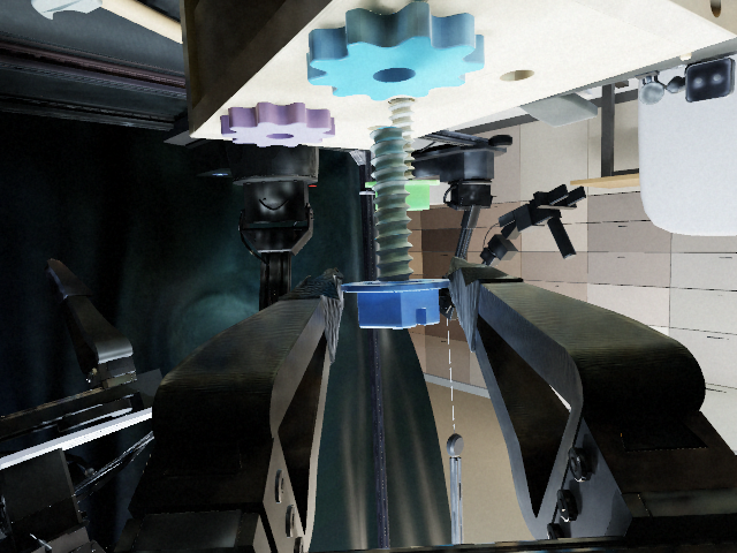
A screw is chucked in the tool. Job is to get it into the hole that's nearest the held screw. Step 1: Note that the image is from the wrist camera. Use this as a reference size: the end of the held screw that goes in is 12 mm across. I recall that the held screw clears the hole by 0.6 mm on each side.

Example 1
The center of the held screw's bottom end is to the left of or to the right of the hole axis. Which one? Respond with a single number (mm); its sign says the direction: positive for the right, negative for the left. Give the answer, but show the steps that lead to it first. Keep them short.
Leading end at (386,130), hole at (394,75)
Gap along the axis ≈ 16.7 mm
Pushed straight in, it lands at (384,74)
Its miss has a component of 10.1 px to the left
Scale that way ≈ 3.27 px/mm
Offset = 10.1 / 3.27 = 3.1 mm
=> -3.1

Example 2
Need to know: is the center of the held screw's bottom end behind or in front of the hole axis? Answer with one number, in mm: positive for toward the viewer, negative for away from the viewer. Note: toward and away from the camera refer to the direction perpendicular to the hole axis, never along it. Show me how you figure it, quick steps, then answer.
Leading end at (386,130), hole at (394,75)
Gap along the axis ≈ 16.7 mm
Pushed straight in, it lands at (384,74)
Its miss has a component of 2.3 px toward the viewer
Scale that way ≈ 1.12 px/mm
Offset = 2.3 / 1.12 = 2.1 mm
=> 2.1

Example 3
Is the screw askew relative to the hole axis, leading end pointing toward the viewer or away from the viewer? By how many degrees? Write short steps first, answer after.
If it were straight, the screw would be seen about 78° from end-on
It's seen about 74° from end-on
Its back end leans 78 - 74 = 4° toward the viewer, so its leading end points away from the viewer
=> 4 degrees away

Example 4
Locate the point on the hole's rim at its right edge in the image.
(415,74)

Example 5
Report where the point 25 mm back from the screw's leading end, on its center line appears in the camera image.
(390,211)

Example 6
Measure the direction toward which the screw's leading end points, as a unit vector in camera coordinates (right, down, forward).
[-0.05, -1.00, -0.03]

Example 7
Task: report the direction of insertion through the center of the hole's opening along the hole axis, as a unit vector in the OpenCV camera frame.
[-0.05, -0.99, -0.11]

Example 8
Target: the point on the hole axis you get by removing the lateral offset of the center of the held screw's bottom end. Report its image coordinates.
(396,131)

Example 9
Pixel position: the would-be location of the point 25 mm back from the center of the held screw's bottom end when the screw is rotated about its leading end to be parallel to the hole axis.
(389,212)
